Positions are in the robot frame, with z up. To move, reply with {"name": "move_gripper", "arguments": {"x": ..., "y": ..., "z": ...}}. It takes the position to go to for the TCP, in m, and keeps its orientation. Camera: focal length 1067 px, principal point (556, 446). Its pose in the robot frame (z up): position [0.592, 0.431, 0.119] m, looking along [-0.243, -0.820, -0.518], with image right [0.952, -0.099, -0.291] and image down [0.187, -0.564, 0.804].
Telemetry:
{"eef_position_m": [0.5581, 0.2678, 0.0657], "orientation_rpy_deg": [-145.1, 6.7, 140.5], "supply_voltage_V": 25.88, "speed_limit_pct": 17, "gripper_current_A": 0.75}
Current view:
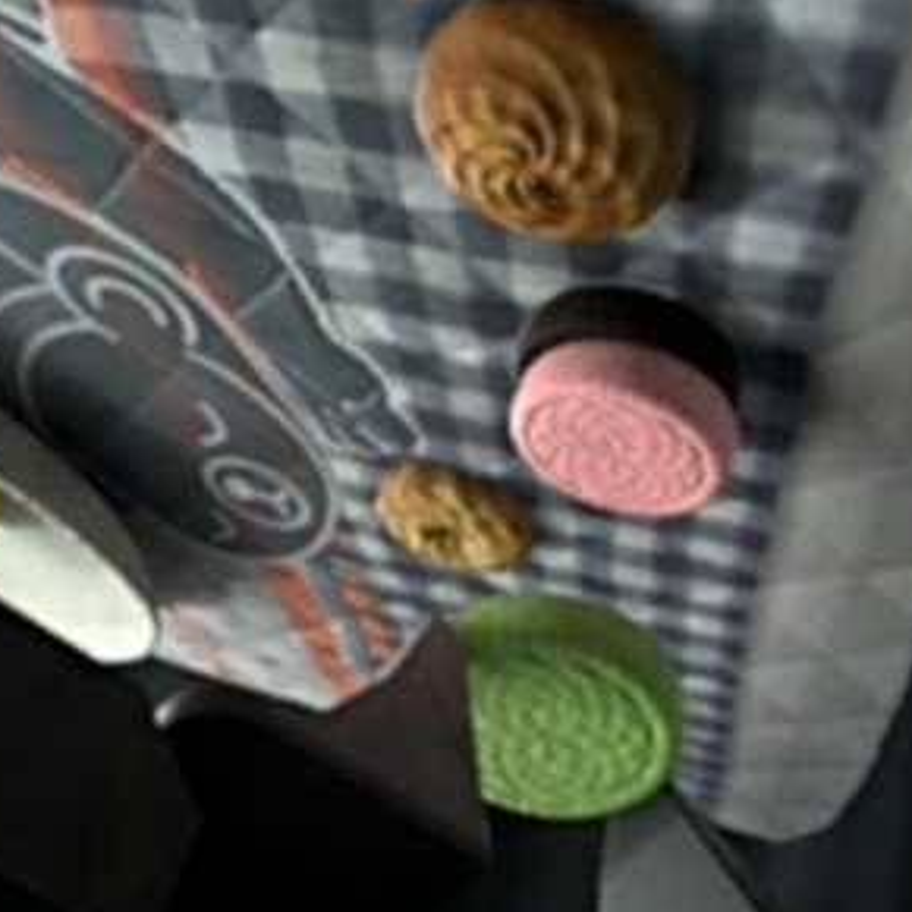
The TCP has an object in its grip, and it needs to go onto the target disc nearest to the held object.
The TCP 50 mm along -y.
{"name": "move_gripper", "arguments": {"x": 0.5581, "y": 0.2178, "z": 0.0657}}
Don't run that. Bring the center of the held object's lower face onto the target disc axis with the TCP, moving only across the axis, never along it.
{"name": "move_gripper", "arguments": {"x": 0.5575, "y": 0.2742, "z": 0.0657}}
